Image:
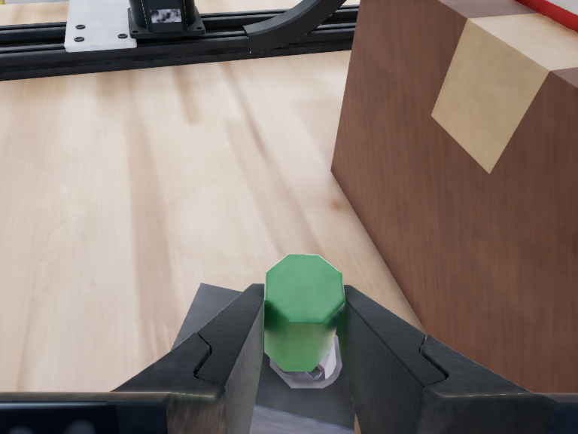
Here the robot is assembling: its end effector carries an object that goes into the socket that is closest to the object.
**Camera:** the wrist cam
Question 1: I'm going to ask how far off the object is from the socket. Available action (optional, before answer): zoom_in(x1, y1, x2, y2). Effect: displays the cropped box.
zoom_in(190, 240, 370, 420)
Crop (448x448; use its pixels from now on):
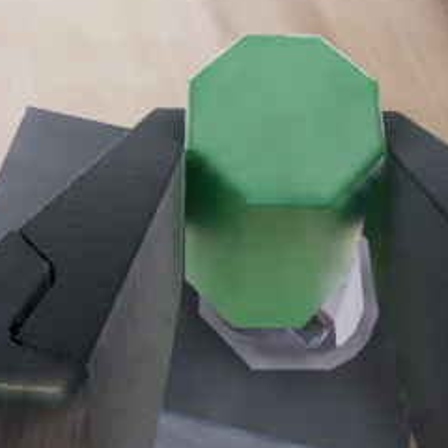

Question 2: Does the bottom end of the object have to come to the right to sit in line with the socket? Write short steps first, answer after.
Lower end at [258, 291], socket at [287, 277]
Gap along the axis ≈ 0.6 mm
Pushed straight in, it lands at [258, 292]
Its miss has a component of 26.1 px to the left
Scale that way ≈ 7.19 px/mm
Offset = 26.1 / 7.19 = 3.6 mm
Answer: yes

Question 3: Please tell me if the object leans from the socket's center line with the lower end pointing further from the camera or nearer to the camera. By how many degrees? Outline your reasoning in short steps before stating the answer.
If it were straight, the object would be seen about 23° from end-on
It's seen about 21° from end-on
Its top leans 23 - 21 = 2° nearer to the camera, so its lower end points further from the camera
Answer: further, 2 deg

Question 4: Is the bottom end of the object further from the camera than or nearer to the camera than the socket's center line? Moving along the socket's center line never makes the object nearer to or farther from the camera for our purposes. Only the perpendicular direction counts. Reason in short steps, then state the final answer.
Lower end at [258, 291], socket at [287, 277]
Gap along the axis ≈ 0.6 mm
Pushed straight in, it lands at [258, 292]
Its miss has a component of 21.7 px nearer to the camera
Scale that way ≈ 7.03 px/mm
Offset = 21.7 / 7.03 = 3.1 mm
Answer: nearer

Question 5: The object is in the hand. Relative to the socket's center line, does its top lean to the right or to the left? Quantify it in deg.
0 deg

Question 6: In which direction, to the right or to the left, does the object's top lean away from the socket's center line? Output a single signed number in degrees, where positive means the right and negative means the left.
0
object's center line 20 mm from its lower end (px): [267, 227]
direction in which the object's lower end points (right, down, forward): [-0.05, 0.66, 0.75]
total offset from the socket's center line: 4.8 mm
